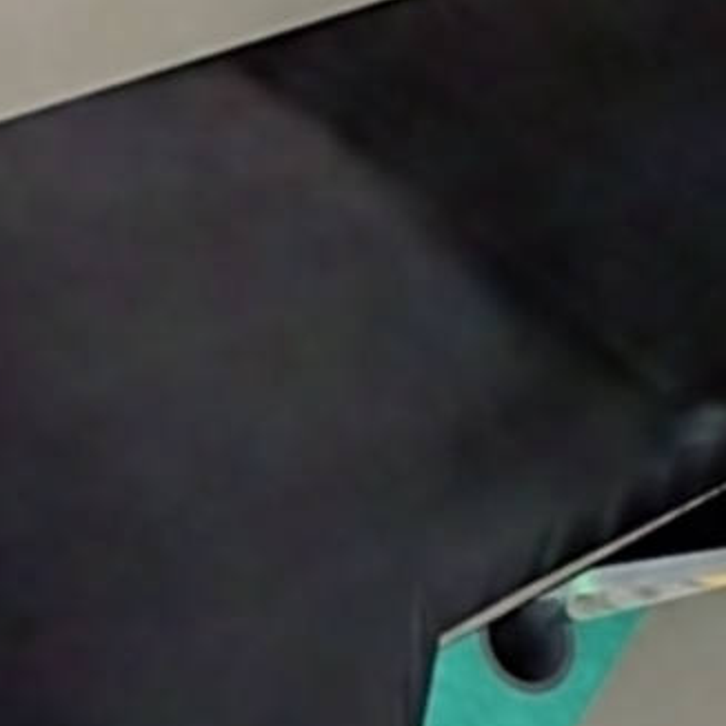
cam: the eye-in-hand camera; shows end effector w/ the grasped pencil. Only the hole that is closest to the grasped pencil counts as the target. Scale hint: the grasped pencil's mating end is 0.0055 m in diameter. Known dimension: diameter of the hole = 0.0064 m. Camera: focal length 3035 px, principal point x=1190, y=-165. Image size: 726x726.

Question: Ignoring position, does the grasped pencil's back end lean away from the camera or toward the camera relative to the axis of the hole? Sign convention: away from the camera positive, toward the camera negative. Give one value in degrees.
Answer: -5

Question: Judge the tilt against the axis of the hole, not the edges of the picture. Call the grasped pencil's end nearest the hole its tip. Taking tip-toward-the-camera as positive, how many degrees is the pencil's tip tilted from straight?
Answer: -5 degrees

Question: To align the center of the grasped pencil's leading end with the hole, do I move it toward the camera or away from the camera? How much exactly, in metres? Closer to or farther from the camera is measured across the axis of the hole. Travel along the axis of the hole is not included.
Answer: 0.000 m
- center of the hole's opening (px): x=527, y=637
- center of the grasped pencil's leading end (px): x=548, y=624
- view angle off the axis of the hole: 39 deg
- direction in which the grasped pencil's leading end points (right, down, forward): [-0.64, 0.45, 0.62]
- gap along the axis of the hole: 0.003 m
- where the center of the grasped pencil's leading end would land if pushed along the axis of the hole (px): x=523, y=638
